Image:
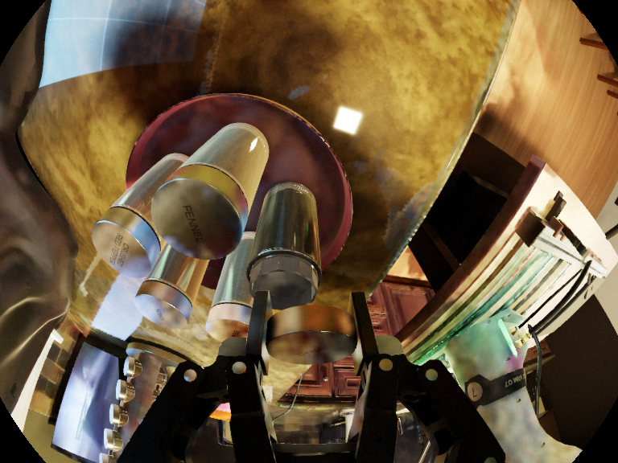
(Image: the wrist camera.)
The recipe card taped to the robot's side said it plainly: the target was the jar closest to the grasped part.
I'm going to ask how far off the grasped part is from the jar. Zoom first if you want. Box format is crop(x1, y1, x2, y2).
crop(230, 210, 430, 410)
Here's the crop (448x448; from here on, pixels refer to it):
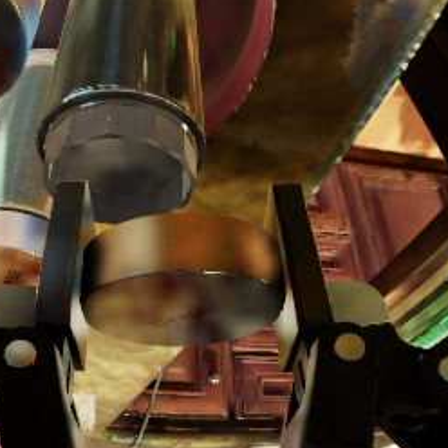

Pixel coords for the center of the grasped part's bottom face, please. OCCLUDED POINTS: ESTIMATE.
(181, 263)

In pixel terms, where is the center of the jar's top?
(118, 185)

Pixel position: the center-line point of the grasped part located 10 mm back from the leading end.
(183, 304)

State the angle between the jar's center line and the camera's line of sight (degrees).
53°

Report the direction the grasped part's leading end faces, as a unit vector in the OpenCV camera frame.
[-0.03, -0.65, 0.76]

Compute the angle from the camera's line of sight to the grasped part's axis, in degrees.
63°

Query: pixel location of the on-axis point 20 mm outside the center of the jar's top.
(113, 256)

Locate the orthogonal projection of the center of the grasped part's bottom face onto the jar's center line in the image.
(113, 259)

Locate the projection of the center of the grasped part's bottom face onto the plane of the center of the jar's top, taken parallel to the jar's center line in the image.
(179, 189)

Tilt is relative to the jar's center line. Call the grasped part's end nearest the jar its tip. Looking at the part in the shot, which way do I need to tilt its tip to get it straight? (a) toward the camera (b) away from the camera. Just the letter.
b

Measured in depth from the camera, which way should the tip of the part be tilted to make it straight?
Away from the camera
